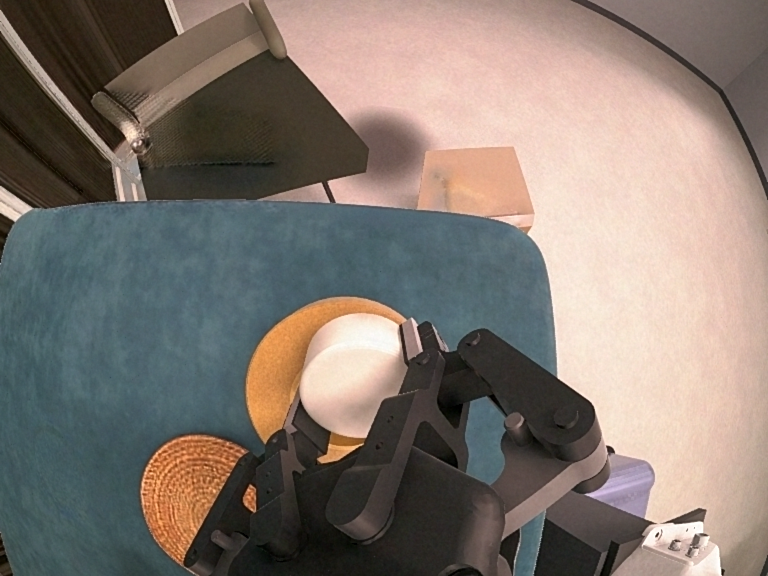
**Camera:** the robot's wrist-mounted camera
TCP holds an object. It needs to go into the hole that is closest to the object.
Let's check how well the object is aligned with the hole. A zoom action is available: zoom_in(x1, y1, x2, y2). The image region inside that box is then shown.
zoom_in(200, 160, 530, 490)
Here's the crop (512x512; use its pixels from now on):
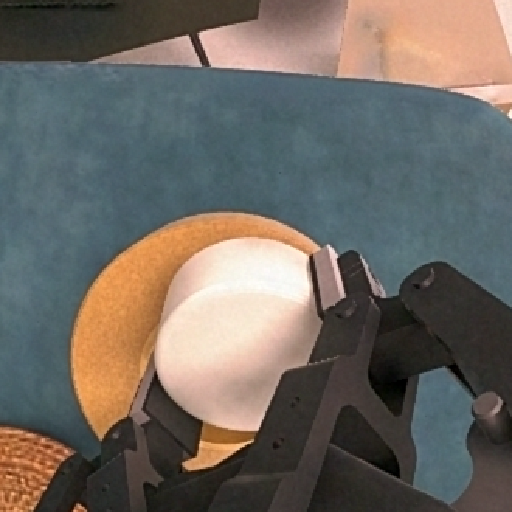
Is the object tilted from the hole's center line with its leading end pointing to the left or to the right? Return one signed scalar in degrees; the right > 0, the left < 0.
-4
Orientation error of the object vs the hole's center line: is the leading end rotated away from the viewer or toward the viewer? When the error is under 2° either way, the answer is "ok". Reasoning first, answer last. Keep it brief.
If it were straight, the object would be seen about 17° from end-on
It's seen about 34° from end-on
Its rear end leans 34 - 17 = 17° away from the viewer, so its leading end points toward the viewer
So: toward
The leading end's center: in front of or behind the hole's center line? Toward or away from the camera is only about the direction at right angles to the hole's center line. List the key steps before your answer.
Leading end at [250, 313], hole at [222, 379]
Gap along the axis ≈ 14.6 mm
Pushed straight in, it lands at [251, 301]
Its miss has a component of 80.7 px toward the viewer
Scale that way ≈ 2.64 px/mm
Offset = 80.7 / 2.64 = 30.6 mm
So: in front
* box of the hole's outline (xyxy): [146, 306, 299, 443]
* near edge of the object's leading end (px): [263, 238]
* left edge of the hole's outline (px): [146, 367]
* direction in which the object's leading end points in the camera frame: [-0.06, -0.37, 0.93]
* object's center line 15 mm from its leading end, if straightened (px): [249, 328]
